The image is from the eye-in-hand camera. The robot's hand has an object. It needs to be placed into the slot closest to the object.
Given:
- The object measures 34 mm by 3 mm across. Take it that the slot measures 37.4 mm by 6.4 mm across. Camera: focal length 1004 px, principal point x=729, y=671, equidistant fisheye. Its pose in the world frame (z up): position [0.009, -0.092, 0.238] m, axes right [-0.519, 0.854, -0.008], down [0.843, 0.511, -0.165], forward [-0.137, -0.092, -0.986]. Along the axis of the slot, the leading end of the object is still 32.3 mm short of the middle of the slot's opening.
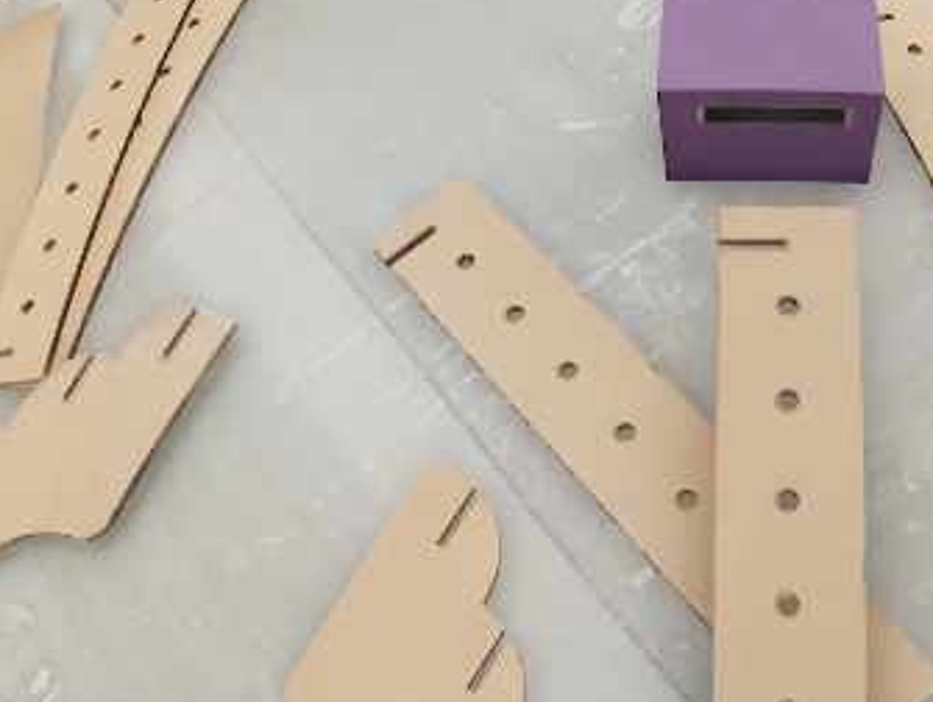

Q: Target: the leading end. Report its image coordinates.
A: x=786, y=209
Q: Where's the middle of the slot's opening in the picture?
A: x=775, y=115
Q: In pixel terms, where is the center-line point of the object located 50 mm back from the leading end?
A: x=788, y=397
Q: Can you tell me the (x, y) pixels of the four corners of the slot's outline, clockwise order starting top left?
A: x=703, y=107, x=847, y=109, x=845, y=124, x=703, y=122
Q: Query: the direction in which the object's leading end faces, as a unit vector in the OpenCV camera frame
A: [0.01, -1.00, 0.04]
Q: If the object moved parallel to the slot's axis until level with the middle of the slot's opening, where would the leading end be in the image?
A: x=784, y=114
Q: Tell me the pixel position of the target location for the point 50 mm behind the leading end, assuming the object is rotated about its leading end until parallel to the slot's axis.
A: x=789, y=387
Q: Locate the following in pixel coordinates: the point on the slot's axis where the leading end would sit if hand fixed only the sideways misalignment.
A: x=776, y=210
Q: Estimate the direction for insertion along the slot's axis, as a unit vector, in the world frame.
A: [-0.86, -0.51, 0.00]
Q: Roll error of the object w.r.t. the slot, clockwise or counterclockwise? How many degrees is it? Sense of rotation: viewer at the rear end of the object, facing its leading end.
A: Counterclockwise, 1°
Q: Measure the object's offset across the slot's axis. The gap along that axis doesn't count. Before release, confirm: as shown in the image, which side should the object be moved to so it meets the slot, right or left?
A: Left
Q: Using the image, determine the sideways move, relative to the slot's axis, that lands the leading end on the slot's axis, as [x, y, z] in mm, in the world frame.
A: [1.2, -2.1, -0.5]
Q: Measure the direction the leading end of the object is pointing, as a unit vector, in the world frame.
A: [-0.85, -0.51, 0.13]
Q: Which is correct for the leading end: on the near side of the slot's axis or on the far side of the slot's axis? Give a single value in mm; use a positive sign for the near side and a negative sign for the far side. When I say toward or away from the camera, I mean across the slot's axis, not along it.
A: 0.4
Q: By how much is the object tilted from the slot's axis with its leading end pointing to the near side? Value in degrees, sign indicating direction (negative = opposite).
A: 7
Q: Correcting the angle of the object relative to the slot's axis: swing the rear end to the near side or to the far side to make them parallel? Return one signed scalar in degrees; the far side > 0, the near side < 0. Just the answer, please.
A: -7
